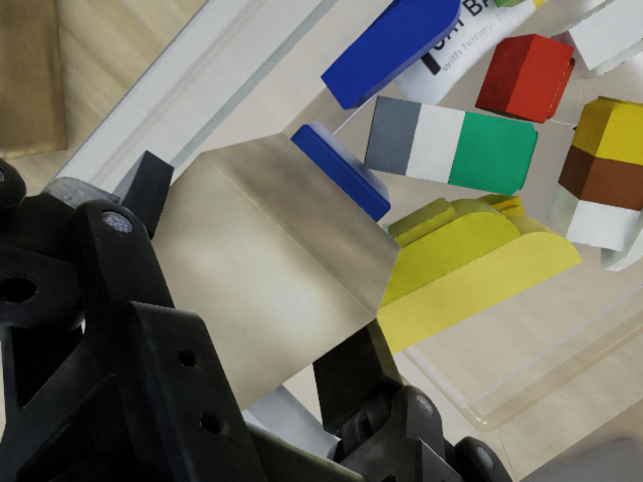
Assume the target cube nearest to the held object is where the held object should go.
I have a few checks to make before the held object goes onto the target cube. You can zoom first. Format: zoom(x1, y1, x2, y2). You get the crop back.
zoom(130, 70, 490, 430)
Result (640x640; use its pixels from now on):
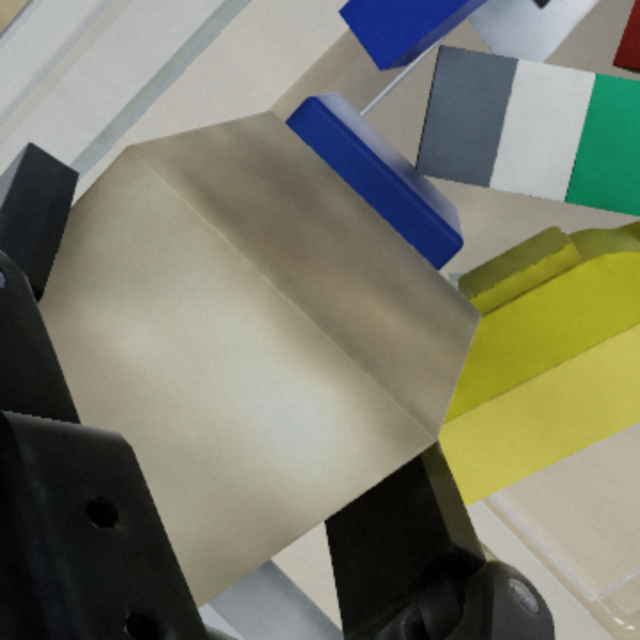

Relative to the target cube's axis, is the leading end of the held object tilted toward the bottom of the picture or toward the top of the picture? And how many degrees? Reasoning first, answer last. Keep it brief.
Leading end at x=272, y=304
50 mm back along its center line: x=151, y=425
If it were straight, that would be at x=205, y=403
The difference has a component of 27.0 px toward the bottom of the picture
At about 7.04 px/mm, that's 27.0 / 7.04 = 3.8 mm
Its rear end leans asin(3.8 / 50) = 4° that way, so its leading end points toward the top of the picture
Answer: 4° up

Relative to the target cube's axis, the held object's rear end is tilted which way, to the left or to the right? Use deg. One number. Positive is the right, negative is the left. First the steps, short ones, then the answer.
Leading end at x=272, y=304
50 mm back along its center line: x=151, y=425
If it were straight, that would be at x=205, y=403
The difference has a component of 57.0 px to the left
At about 7.35 px/mm, that's 57.0 / 7.35 = 7.8 mm
Its rear end leans asin(7.8 / 50) = 9° that way, so its leading end points to the right
Answer: -9

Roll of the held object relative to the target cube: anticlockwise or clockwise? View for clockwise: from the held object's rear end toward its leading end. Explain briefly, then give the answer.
Across its leading end, its midline runs from x=179, y=201 to x=363, y=405
Matched to the target cube, that would run from x=173, y=208 to x=370, y=400
So it's rolled about 4° clockwise
Answer: Clockwise

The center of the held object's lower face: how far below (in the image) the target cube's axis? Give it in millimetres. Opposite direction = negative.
1.3

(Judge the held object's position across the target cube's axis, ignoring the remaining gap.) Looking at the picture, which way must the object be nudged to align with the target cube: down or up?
Up

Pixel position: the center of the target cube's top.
x=316, y=246

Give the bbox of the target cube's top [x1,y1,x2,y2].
[171, 93, 467, 387]

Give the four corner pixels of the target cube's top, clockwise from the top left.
x=310, y=93, x=467, y=244, x=322, y=387, x=171, y=248

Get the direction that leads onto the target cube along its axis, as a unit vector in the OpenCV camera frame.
[0.10, -0.26, 0.96]

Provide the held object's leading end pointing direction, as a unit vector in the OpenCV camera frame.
[0.25, -0.32, 0.91]

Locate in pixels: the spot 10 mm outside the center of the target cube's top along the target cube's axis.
x=311, y=255

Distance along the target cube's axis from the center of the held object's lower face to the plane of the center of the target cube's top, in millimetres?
Unclear from nearly end-on: roughly 44 to 66 mm. A side view would settle it.

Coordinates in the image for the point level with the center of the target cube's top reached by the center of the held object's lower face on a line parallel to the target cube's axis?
x=308, y=251

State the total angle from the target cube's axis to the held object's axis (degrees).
10
